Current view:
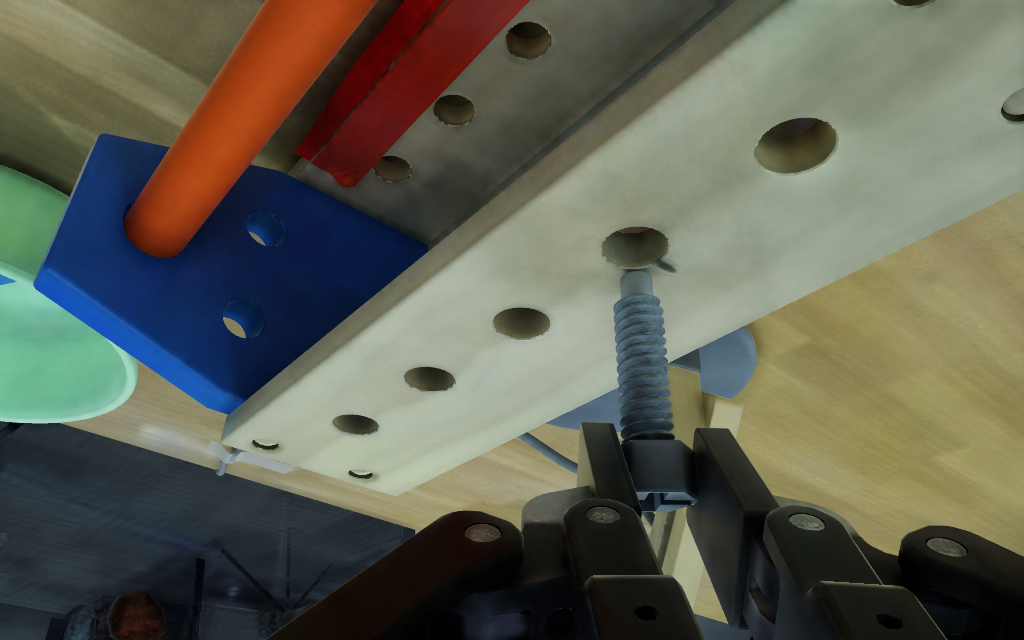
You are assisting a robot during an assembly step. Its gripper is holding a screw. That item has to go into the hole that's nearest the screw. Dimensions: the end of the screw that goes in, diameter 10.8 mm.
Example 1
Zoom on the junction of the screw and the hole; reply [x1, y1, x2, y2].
[470, 170, 750, 450]
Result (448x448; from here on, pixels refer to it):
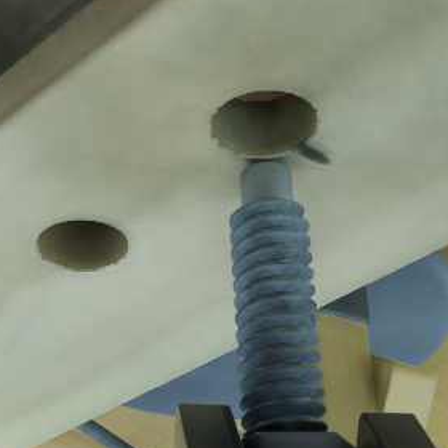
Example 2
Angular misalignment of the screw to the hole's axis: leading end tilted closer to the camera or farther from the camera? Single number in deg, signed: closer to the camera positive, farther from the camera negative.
+7
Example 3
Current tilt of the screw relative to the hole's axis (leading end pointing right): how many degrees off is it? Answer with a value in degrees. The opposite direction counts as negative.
0
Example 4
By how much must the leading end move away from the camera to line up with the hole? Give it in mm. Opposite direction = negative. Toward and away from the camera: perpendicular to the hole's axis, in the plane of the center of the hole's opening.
-9.2
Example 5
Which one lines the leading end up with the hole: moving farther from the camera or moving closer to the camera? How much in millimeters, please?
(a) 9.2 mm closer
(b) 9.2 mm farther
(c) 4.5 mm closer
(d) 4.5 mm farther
a
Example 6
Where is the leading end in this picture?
(265, 172)
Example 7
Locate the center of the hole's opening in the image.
(264, 125)
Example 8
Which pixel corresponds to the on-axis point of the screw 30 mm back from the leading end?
(280, 371)
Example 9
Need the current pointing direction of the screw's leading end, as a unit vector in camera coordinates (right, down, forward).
[0.00, -0.90, 0.44]
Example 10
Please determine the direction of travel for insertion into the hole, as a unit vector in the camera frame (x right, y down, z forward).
[0.03, -0.84, 0.55]
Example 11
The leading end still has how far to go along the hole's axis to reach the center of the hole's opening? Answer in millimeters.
1.2 mm
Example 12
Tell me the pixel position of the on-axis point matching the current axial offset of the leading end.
(264, 132)
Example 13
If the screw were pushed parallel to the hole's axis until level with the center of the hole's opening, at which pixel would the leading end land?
(264, 165)
